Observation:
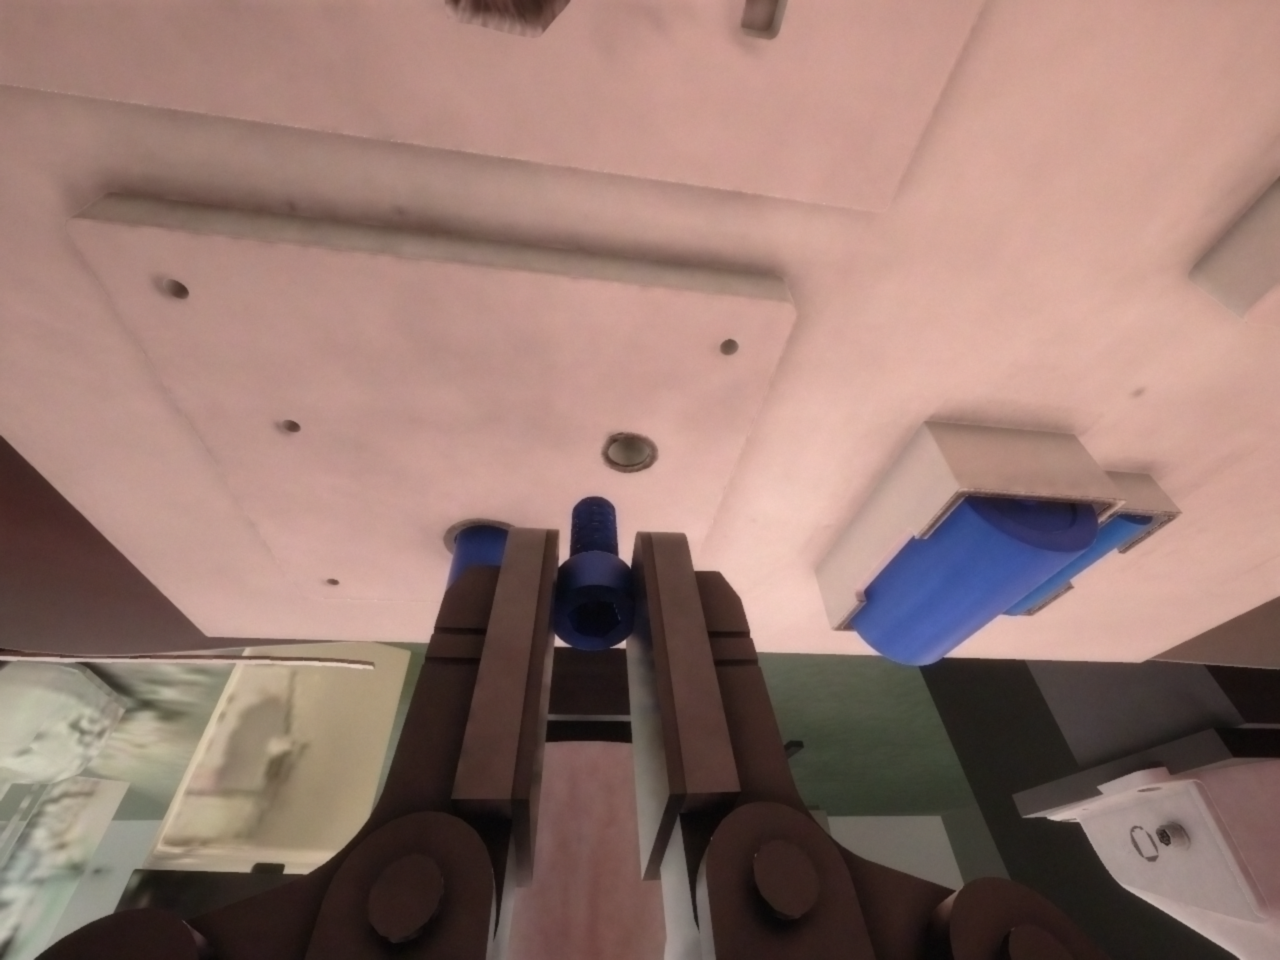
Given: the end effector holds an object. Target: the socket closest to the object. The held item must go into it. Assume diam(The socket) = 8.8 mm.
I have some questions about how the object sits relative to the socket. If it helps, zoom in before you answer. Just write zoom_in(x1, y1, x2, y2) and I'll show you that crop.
zoom_in(450, 330, 770, 650)
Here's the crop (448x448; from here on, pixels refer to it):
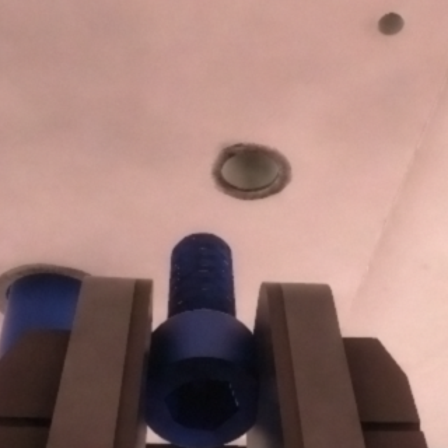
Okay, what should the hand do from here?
Swing the object's tail end 20° to the far side, pivoting on its leading end. Move the object 7.0 mm right and 3.7 mm to the far side. Then guide it straight in.
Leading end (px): [201, 256]
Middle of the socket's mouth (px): [250, 172]
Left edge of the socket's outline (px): [221, 172]
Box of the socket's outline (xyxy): [221, 152, 278, 192]
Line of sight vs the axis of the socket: 46°
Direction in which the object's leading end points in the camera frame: [-0.08, -0.48, 0.87]
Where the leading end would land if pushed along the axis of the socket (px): [203, 155]
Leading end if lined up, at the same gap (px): [253, 272]
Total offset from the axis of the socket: 7.9 mm
